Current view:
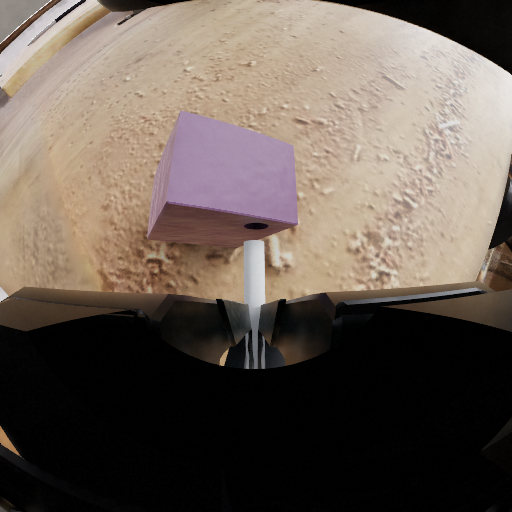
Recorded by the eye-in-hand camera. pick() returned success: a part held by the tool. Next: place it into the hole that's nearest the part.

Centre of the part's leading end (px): (253, 242)
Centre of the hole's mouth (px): (256, 226)
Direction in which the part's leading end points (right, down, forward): [-0.01, -0.98, 0.17]
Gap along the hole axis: 5.5 mm
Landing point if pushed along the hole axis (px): (253, 228)
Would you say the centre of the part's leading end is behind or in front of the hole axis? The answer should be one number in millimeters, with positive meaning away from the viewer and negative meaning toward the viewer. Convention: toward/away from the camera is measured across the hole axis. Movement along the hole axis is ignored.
3.1
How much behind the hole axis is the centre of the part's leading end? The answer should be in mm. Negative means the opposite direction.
3.1
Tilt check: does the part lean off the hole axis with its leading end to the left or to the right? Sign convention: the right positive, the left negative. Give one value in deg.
-1
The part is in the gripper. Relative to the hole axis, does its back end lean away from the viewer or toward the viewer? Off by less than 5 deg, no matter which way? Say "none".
none
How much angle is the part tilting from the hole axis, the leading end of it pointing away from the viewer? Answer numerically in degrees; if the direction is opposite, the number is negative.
1
